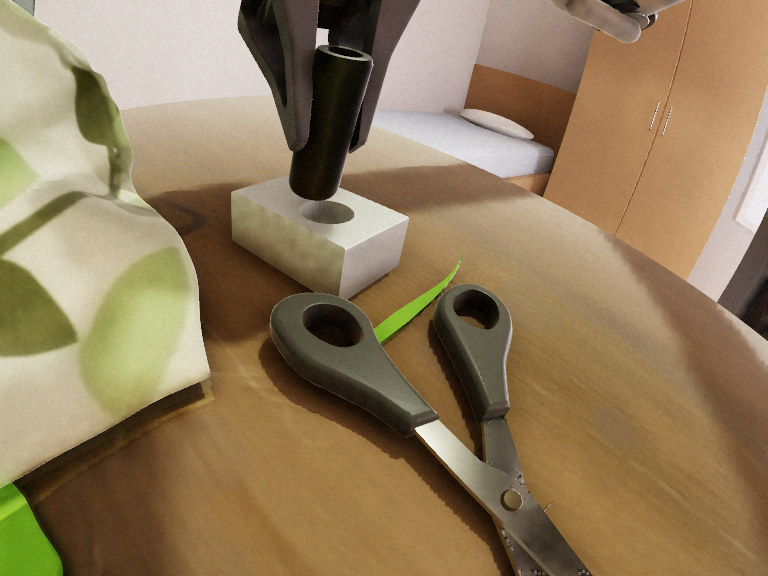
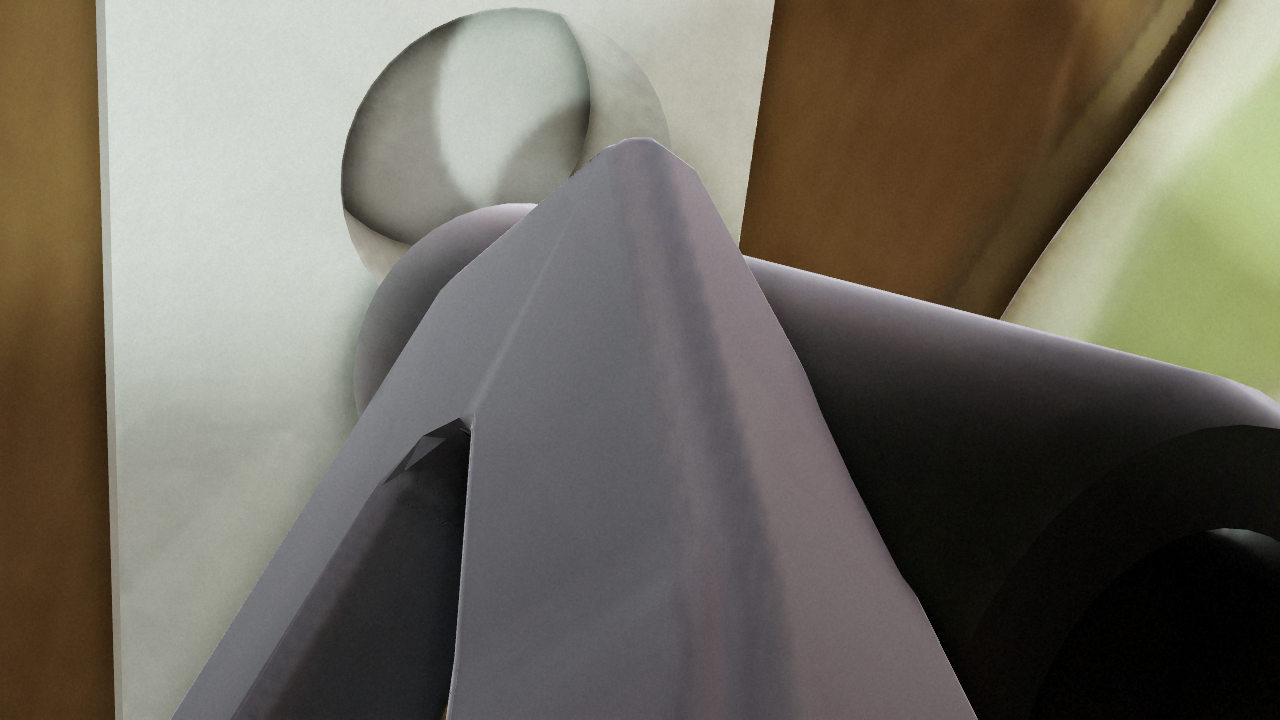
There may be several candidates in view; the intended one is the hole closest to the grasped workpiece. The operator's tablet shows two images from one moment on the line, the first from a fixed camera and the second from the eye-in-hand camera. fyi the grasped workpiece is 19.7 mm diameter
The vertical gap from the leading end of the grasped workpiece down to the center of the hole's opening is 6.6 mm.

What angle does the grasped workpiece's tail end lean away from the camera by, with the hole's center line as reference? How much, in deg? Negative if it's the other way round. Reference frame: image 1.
-12

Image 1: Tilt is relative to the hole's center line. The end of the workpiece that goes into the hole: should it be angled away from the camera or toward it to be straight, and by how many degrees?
Toward the camera, 12°

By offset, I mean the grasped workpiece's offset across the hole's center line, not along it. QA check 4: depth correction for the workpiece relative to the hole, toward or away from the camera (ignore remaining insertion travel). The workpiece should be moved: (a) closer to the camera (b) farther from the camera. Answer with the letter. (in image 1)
a

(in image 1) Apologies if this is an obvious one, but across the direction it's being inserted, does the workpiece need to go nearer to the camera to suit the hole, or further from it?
nearer

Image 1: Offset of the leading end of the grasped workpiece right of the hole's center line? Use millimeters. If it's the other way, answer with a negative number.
-6

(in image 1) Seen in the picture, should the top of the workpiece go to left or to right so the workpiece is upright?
left
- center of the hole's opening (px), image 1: (326, 211)
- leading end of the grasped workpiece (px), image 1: (312, 186)
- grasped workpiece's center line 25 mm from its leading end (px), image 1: (325, 129)
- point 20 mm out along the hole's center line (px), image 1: (332, 161)
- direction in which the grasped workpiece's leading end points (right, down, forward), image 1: [-0.28, 0.65, 0.70]
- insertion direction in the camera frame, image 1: [-0.18, 0.80, 0.57]
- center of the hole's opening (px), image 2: (512, 179)
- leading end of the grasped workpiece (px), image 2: (503, 361)
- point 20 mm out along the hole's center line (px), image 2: (610, 290)
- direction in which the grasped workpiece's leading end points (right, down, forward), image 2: [-0.43, -0.19, 0.88]
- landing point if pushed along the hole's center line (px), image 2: (478, 322)
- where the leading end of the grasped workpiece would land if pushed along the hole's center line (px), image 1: (311, 202)
